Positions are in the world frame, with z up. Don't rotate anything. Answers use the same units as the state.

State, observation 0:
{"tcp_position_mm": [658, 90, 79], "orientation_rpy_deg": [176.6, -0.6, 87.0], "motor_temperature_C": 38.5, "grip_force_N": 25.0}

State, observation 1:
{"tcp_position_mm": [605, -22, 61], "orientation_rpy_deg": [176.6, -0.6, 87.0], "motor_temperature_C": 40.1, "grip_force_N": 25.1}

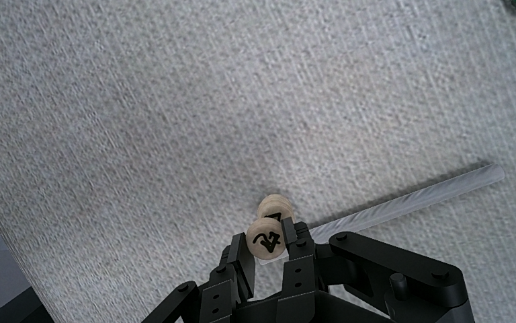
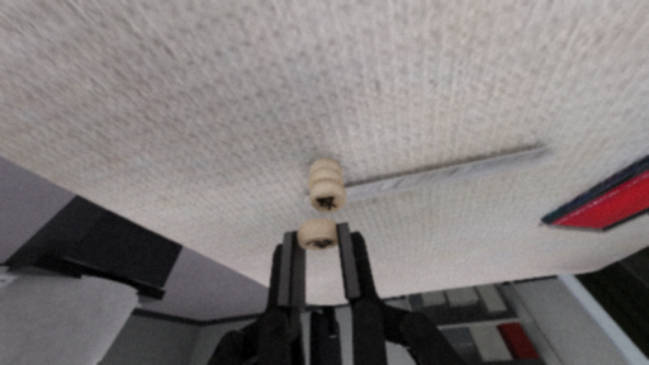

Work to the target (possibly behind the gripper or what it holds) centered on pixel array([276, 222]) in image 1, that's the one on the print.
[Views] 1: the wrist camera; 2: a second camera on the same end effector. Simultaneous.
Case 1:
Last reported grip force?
25.1 N
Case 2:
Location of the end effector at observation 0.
[658, 90, 79]
